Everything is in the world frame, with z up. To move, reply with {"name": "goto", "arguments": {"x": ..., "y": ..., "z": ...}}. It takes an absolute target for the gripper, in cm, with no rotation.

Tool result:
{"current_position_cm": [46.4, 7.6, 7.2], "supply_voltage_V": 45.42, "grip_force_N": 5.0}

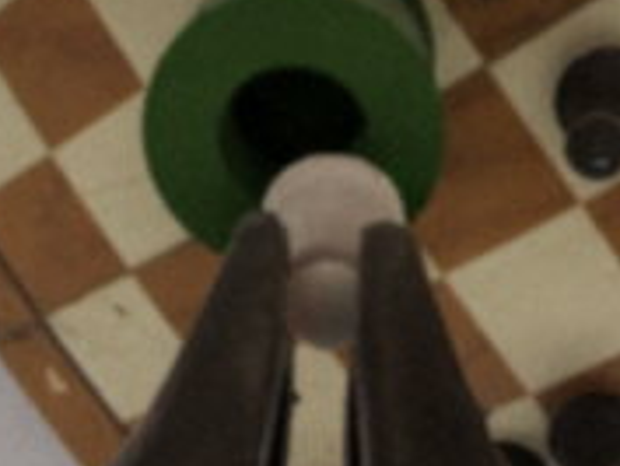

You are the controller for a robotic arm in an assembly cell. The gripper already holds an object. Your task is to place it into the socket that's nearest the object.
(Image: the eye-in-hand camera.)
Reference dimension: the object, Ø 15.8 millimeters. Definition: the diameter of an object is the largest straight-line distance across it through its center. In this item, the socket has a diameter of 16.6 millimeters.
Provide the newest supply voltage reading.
45.42 V
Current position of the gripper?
[46.4, 7.6, 7.2]
